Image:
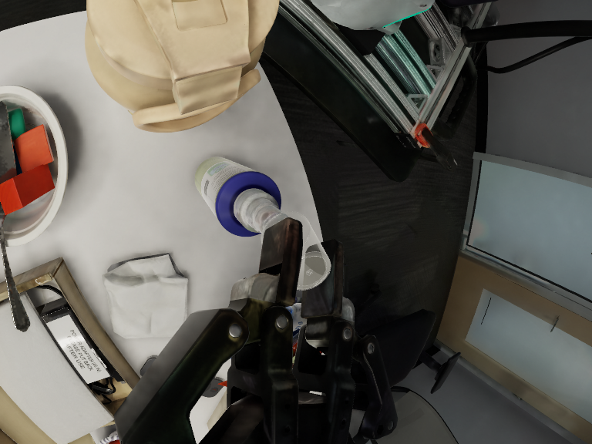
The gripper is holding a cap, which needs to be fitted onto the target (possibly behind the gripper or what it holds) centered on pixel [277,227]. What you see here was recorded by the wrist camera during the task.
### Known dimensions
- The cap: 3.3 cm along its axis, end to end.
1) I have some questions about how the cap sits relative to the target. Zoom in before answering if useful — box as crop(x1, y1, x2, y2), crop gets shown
crop(240, 200, 340, 300)
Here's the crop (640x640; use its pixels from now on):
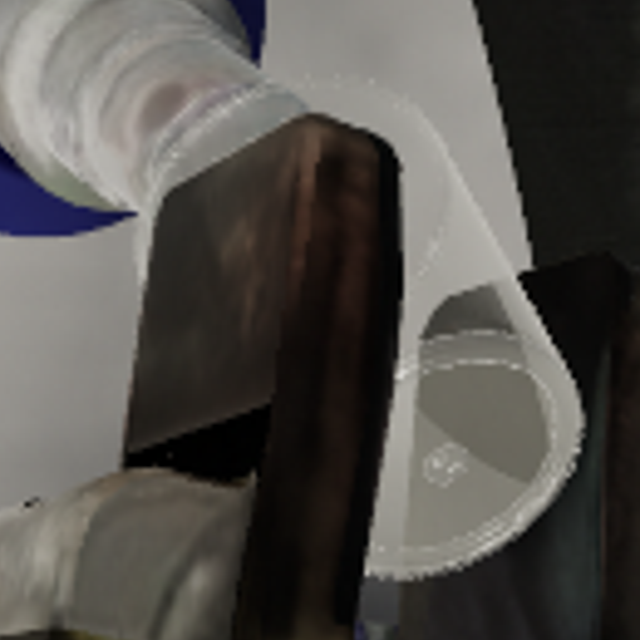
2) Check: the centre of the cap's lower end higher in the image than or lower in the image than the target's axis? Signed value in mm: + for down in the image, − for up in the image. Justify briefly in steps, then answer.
Leading end at [296, 221], target at [241, 176]
Gap along the axis ≈ 15.3 mm
Pushed straight on, it lands at [224, 164]
Its miss has a component of 14.3 px up in the image
Scale that way ≈ 10.49 px/mm
Offset = 14.3 / 10.49 = 1.4 mm
Answer: -1.4
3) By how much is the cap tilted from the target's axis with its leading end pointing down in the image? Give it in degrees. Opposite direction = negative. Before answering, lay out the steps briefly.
Leading end at [296, 221]
30 mm back along its center line: [432, 440]
If it were straight, that would be at [480, 364]
The difference has a component of 70.1 px down in the image
At about 12.85 px/mm, that's 70.1 / 12.85 = 5.5 mm
Its back end leans asin(5.5 / 30) = 11° that way, so its leading end points up in the image
Answer: -11
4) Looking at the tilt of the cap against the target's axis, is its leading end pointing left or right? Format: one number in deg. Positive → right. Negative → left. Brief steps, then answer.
Leading end at [296, 221]
30 mm back along its center line: [432, 440]
If it were straight, that would be at [480, 364]
The difference has a component of 42.2 px left
At about 12.99 px/mm, that's 42.2 / 12.99 = 3.2 mm
Its back end leans asin(3.2 / 30) = 6° that way, so its leading end points right
Answer: 6
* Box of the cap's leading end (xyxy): [134, 71, 450, 358]
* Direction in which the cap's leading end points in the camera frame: [-0.34, -0.47, 0.81]
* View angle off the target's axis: 30 degrees
